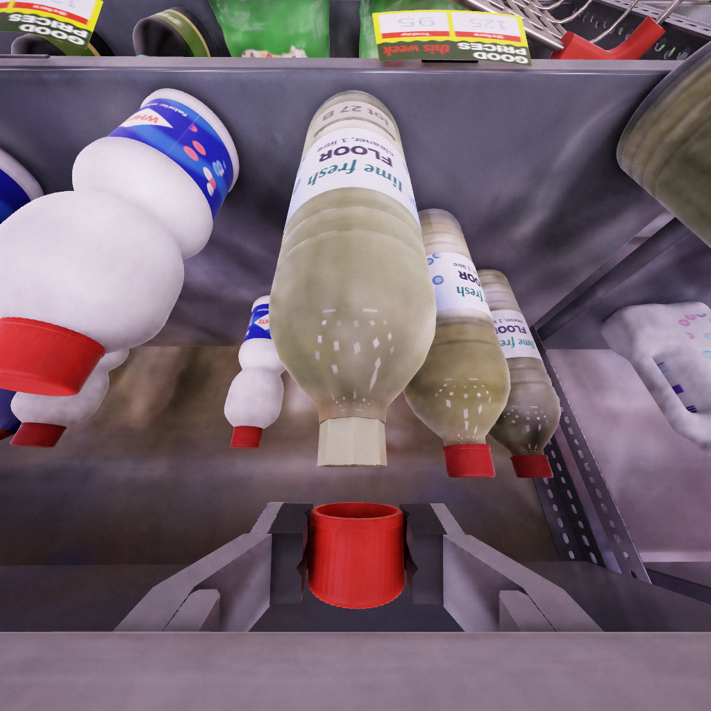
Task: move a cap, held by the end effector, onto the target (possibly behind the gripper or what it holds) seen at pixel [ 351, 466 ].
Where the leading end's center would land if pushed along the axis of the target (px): (356, 466)
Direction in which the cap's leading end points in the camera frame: [0.01, -0.91, 0.42]
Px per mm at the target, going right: 2.7
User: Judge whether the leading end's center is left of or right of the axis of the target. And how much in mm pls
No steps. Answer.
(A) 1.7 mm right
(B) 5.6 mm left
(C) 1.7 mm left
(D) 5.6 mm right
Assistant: A
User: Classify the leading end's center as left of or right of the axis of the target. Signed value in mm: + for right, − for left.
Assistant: 1.7
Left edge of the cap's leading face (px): (310, 508)
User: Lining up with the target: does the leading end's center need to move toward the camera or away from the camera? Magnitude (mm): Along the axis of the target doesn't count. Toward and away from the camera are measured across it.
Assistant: Hard to tell from this view: somewhere between 17.0 mm toward and 11.0 mm away. A closer look or another angle would help.
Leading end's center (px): (356, 509)
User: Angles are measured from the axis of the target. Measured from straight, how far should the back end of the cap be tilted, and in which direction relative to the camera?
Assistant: 4°, toward the camera
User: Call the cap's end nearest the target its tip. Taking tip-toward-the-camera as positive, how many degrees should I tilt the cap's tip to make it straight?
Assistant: -4 degrees
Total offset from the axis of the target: 1.8 mm
